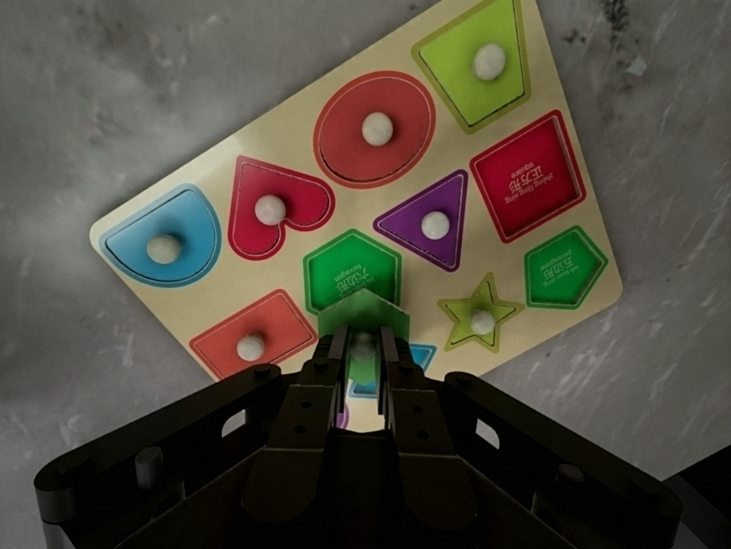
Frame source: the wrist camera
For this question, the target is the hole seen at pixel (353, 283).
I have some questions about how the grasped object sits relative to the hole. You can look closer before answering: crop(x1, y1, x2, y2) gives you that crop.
crop(240, 190, 480, 430)
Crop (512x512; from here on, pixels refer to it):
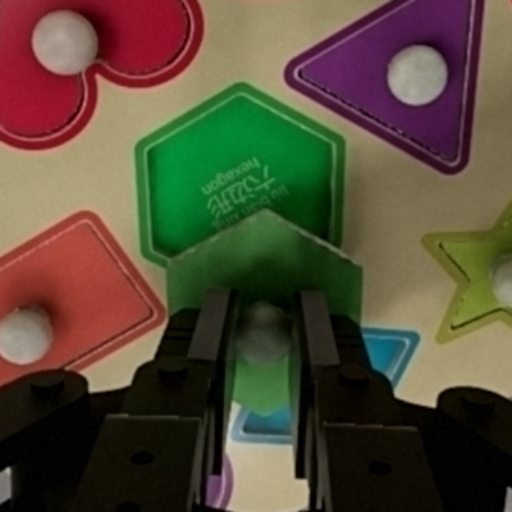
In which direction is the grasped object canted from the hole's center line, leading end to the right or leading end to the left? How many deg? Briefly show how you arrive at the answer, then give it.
Leading end at [264, 312]
10 mm back along its center line: [263, 333]
If it were straight, that would be at [268, 335]
The difference has a component of 4.6 px to the left
At about 4.62 px/mm, that's 4.6 / 4.62 = 1.0 mm
Its tail end leans asin(1.0 / 10) = 6° that way, so its leading end points to the right
Answer: 6 degrees right
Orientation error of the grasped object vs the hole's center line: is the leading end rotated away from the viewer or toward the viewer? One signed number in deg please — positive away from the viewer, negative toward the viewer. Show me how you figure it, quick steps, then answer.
If it were straight, the grasped object would be seen about 30° from end-on
It's seen about 26° from end-on
Its tail end leans 30 - 26 = 4° toward the viewer, so its leading end points away from the viewer
Answer: +4
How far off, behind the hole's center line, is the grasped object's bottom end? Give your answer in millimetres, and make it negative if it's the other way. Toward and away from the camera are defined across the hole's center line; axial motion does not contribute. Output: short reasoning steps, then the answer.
Leading end at [264, 312], hole at [242, 197]
Gap along the axis ≈ 18.3 mm
Pushed straight in, it lands at [257, 277]
Its miss has a component of 80.7 px away from the viewer
Scale that way ≈ 3.68 px/mm
Offset = 80.7 / 3.68 = 21.9 mm
Answer: +21.9
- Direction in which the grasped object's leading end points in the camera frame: [0.01, -0.26, 0.97]
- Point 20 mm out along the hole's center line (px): [248, 229]
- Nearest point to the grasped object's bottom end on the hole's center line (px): [247, 226]
